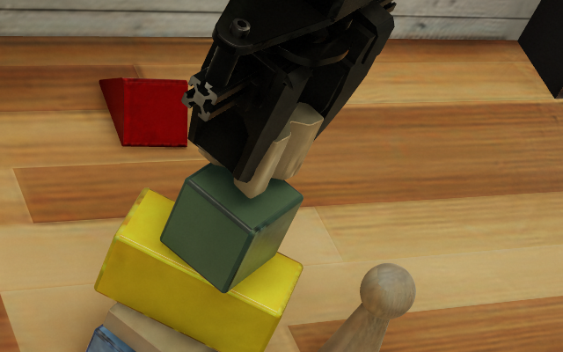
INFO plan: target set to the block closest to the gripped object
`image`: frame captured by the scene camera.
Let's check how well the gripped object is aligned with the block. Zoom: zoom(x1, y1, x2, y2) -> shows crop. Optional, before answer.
zoom(120, 20, 330, 230)
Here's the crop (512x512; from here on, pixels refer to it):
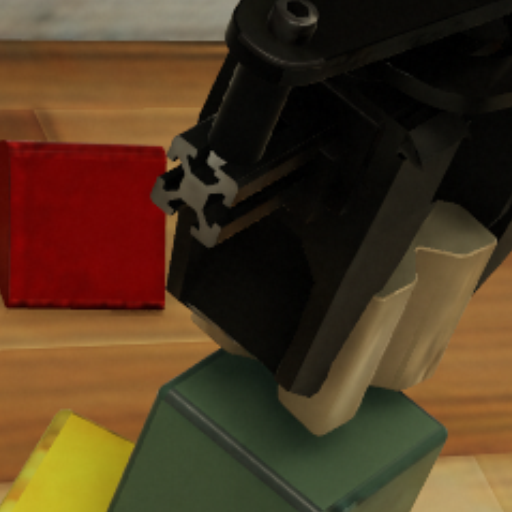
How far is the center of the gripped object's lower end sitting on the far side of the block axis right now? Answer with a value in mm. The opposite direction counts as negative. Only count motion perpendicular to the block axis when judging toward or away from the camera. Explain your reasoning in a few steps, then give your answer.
Bottom at (313, 347), block at (308, 406)
Gap along the axis ≈ 2.5 mm
Pushed straight on, it lands at (307, 360)
Its miss has a component of 41.6 px to the far side
Scale that way ≈ 4.93 px/mm
Offset = 41.6 / 4.93 = 8.4 mm
=> 8.4
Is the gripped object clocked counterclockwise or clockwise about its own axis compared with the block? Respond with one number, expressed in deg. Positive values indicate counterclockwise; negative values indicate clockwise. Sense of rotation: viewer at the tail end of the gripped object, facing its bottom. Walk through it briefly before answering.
Across its bottom, its midline runs from (249, 287) to (378, 407)
Matched to the block, that would run from (243, 291) to (384, 403)
So it's rolled about 6° clockwise
=> -6
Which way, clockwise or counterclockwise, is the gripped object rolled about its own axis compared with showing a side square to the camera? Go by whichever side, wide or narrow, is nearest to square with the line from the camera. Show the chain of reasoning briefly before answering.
Across its bottom, its midline runs from (249, 287) to (378, 407)
Square to the camera, that would run from (227, 308) to (399, 385)
So it's rolled about 28° clockwise
=> clockwise
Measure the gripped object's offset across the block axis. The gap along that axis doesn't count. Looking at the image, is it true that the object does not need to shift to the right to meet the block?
No
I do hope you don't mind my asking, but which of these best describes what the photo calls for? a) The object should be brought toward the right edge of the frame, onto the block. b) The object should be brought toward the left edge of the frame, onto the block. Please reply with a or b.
a
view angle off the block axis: 50°
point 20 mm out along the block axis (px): (359, 297)
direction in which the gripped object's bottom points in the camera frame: [-0.33, 0.70, 0.64]
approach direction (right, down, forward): [-0.34, 0.69, 0.64]
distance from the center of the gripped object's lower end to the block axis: 8.9 mm
